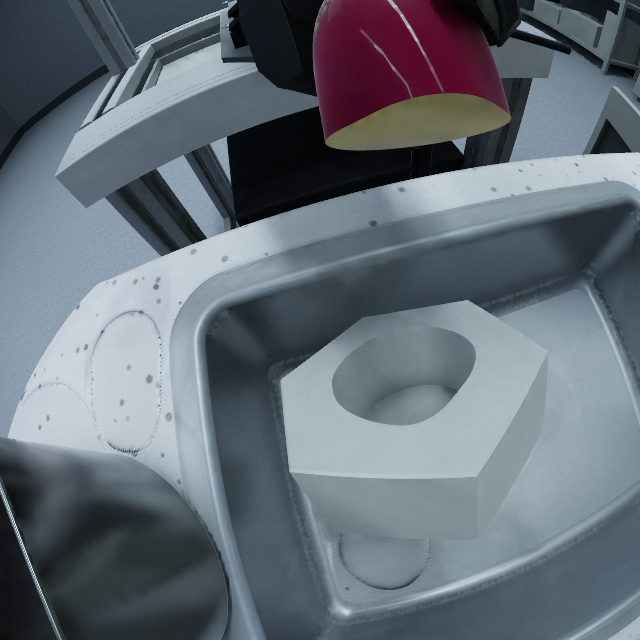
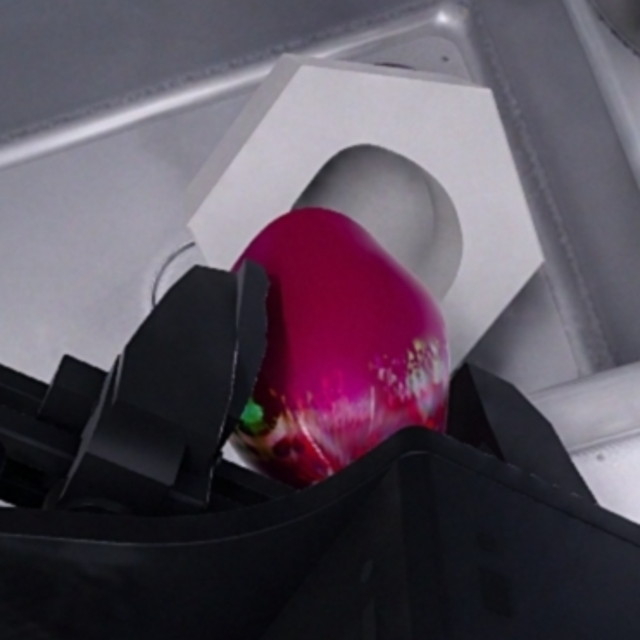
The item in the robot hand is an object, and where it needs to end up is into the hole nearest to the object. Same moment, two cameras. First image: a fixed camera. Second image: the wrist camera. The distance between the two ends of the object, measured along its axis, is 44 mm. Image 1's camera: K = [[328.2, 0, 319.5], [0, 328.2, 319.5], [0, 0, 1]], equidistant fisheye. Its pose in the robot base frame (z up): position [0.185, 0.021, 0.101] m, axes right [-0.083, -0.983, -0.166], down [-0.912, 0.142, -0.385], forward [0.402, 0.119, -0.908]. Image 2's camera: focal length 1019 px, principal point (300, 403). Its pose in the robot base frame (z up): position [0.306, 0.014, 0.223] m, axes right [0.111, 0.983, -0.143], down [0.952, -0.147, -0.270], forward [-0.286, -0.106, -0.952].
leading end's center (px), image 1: (417, 127)
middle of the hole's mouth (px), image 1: (401, 368)
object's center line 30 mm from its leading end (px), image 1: (387, 15)
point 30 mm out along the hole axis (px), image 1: (371, 273)
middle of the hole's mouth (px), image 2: (372, 244)
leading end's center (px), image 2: (325, 326)
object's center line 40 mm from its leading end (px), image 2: (330, 465)
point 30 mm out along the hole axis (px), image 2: (402, 281)
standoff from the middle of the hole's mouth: 59.9 mm
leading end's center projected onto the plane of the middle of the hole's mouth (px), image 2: (282, 240)
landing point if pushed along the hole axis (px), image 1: (472, 357)
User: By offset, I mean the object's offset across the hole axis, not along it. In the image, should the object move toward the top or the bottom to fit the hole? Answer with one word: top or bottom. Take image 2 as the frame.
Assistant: bottom
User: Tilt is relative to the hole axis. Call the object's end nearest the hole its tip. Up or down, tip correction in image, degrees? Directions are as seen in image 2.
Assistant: Down 10°
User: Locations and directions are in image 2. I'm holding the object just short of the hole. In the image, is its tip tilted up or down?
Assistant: Up
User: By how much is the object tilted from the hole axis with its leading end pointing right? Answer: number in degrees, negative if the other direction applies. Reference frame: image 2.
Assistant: 8
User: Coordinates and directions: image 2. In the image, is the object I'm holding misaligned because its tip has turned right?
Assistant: Yes
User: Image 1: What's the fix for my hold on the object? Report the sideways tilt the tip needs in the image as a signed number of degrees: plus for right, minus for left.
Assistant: 8°
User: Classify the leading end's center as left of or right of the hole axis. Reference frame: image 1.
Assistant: right
